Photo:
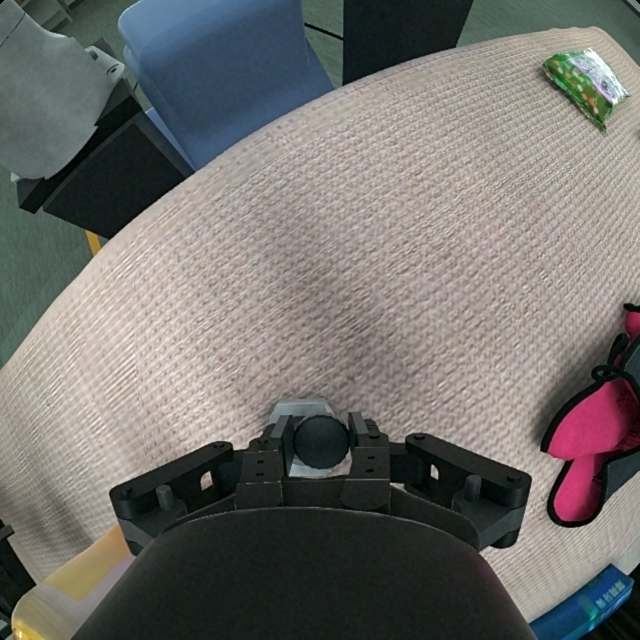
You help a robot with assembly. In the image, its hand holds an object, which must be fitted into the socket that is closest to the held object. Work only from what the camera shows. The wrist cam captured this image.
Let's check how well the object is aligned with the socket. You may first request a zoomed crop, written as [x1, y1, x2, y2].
[240, 330, 420, 510]
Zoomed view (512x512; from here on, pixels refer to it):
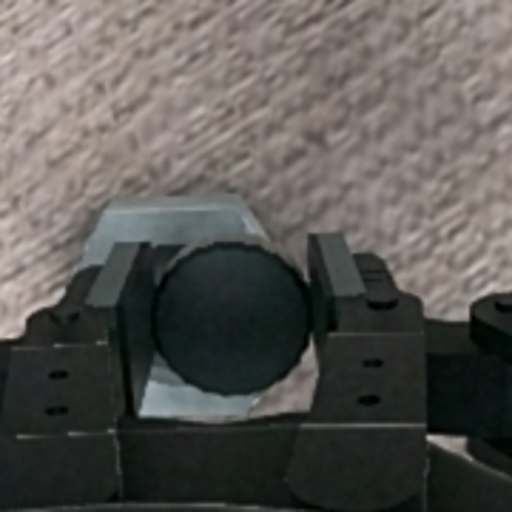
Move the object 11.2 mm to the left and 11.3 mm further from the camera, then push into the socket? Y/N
No. Swing the object's tail end 7° further from the camera, pivoting on its leading end. Then make that move, and slide it straight in.
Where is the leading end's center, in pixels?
(233, 306)
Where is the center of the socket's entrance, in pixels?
(177, 317)
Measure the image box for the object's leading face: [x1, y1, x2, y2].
[156, 230, 311, 379]
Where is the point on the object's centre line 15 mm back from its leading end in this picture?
(231, 322)
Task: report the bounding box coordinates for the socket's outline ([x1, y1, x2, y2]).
[100, 244, 254, 386]
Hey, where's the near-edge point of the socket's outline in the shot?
(192, 245)
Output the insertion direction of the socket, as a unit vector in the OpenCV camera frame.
[0.04, 0.05, 1.00]
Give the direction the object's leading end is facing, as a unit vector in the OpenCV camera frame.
[0.03, 0.17, 0.99]
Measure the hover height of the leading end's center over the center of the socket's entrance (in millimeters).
16.8 mm
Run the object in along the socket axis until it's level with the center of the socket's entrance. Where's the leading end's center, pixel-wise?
(236, 281)
